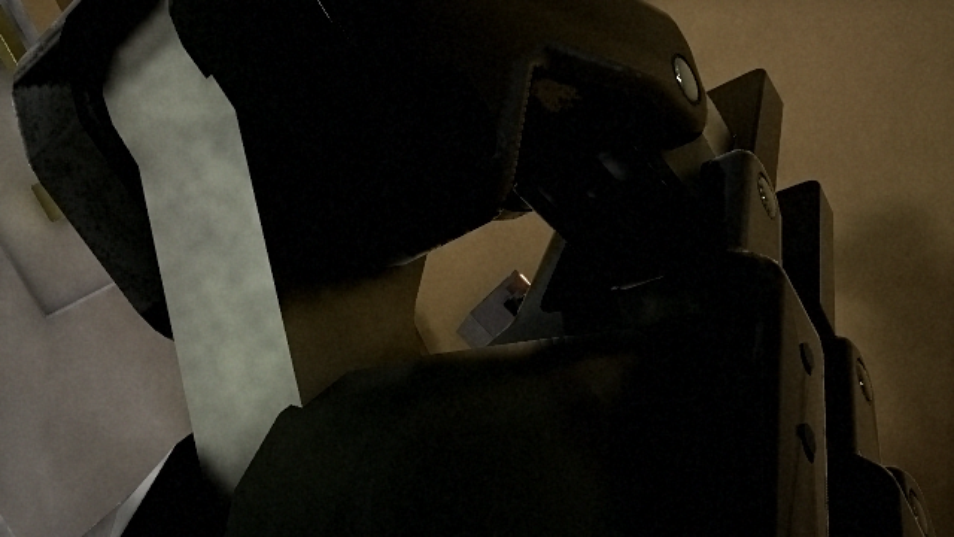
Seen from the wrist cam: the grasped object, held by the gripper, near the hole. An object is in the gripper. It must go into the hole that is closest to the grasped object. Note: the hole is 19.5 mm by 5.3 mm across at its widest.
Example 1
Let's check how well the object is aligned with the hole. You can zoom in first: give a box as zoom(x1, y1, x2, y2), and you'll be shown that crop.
zoom(470, 240, 620, 390)
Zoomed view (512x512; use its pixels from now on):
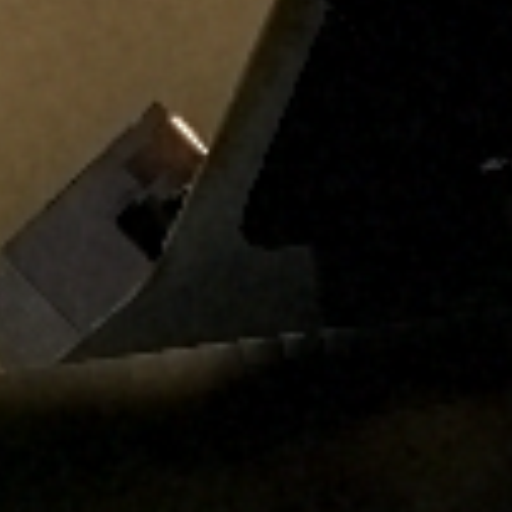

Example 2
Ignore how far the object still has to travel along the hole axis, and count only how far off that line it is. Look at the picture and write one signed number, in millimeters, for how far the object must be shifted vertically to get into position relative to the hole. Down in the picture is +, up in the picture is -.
+5 mm

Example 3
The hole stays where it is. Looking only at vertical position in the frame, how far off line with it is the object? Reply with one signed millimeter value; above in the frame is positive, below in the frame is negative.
+5 mm

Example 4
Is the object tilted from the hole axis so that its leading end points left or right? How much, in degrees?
Can't tell exactly from this view: probably between 22° left and 13° right. A closer look or another angle would help.

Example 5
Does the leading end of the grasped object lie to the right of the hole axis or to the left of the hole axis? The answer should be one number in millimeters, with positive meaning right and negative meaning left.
-2

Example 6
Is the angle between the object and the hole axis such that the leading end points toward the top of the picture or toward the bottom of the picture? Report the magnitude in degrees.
Can't tell exactly from this view: somewhere between 29° up and 6° down. I'd look again from closer, or from another side.
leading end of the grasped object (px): (175,215)
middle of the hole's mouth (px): (193,270)
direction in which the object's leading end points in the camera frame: [-0.12, 0.18, 0.98]
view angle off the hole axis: 13°

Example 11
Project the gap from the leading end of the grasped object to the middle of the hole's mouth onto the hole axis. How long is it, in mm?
Can't tell exactly from nearly end-on: probably 0 to 23 mm. A side view would settle it.
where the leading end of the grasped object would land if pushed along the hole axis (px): (172,218)
